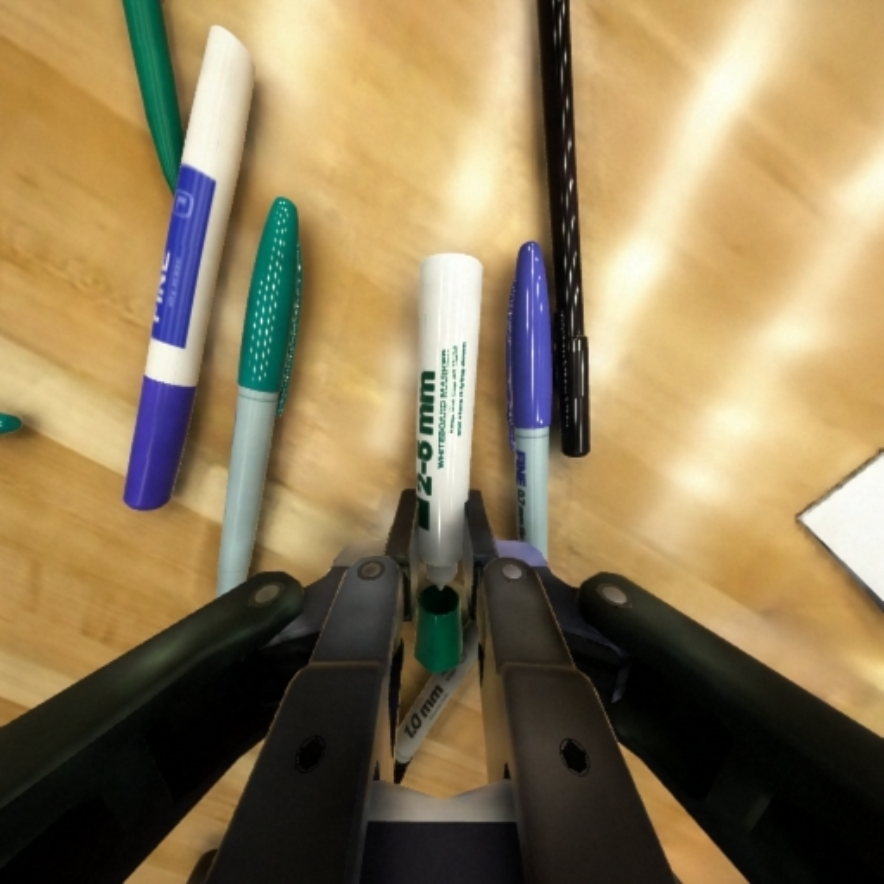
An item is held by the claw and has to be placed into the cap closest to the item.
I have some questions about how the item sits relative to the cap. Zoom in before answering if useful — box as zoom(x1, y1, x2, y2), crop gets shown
zoom(350, 490, 530, 670)
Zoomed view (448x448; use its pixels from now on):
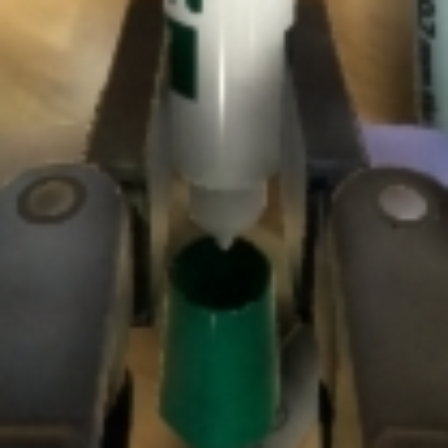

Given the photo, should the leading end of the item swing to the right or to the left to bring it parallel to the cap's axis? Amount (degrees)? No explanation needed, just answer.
0 degrees

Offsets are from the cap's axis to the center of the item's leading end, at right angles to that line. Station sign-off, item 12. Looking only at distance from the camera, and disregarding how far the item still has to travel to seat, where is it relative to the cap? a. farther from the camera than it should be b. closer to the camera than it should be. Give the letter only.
a

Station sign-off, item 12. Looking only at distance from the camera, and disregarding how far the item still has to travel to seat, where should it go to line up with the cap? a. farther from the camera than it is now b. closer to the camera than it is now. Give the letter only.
b

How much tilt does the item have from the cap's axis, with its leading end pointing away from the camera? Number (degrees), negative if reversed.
0

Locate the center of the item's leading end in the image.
(224, 246)

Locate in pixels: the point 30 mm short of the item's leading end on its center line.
(231, 62)

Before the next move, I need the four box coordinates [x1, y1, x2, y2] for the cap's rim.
[173, 236, 268, 310]

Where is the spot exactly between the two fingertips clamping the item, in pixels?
(227, 58)

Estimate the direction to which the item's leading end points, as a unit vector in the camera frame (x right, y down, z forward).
[-0.03, 0.97, 0.23]

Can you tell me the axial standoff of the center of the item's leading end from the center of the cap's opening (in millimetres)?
2.6 mm

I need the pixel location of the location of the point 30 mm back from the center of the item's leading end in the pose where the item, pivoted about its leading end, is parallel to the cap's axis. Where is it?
(229, 61)

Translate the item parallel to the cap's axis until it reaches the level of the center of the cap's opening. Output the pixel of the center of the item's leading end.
(224, 261)
